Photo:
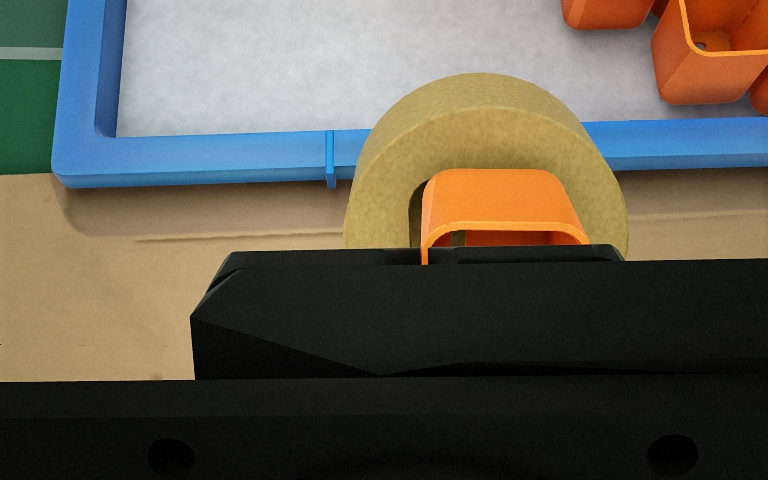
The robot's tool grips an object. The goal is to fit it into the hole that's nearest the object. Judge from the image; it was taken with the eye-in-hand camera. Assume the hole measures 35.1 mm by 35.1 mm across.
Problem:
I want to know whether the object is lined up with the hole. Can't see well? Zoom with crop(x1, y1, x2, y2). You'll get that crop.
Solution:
crop(350, 60, 640, 350)
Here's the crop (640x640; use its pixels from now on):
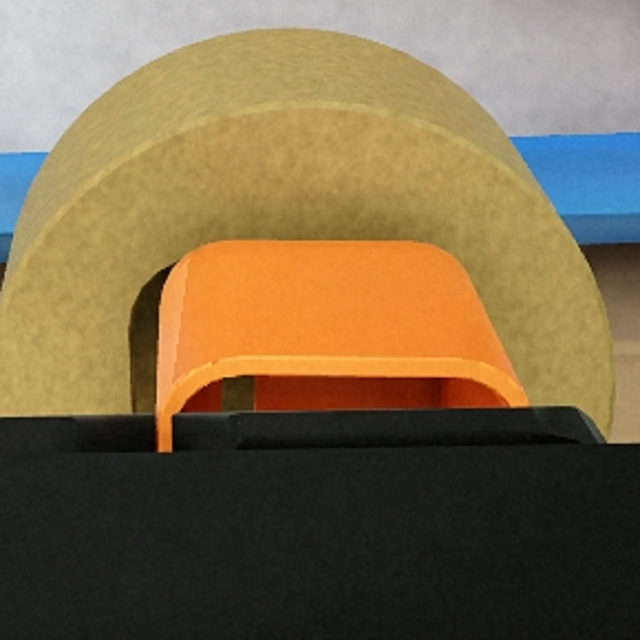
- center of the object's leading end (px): (312, 381)
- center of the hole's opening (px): (297, 410)
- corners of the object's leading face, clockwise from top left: (162, 235), (475, 237), (454, 519), (159, 516)
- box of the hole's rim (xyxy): [125, 247, 469, 561]
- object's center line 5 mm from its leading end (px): (315, 399)
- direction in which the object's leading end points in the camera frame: [0.05, -0.38, 0.93]
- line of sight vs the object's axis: 22.0°
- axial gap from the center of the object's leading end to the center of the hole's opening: 4.1 mm
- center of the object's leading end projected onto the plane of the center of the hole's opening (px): (309, 366)
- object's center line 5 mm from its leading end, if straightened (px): (316, 400)

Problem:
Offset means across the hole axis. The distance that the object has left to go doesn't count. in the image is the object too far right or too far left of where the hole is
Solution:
too far right

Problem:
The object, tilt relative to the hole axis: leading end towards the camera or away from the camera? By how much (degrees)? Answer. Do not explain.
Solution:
1.0° away

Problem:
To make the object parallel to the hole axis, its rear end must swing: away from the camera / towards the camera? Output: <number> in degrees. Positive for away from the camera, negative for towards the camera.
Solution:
1.0

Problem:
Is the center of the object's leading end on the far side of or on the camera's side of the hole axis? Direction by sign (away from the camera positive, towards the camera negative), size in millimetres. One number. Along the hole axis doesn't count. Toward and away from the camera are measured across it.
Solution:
-4.8

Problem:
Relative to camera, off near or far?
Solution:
Near

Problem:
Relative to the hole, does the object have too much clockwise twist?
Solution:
Yes.
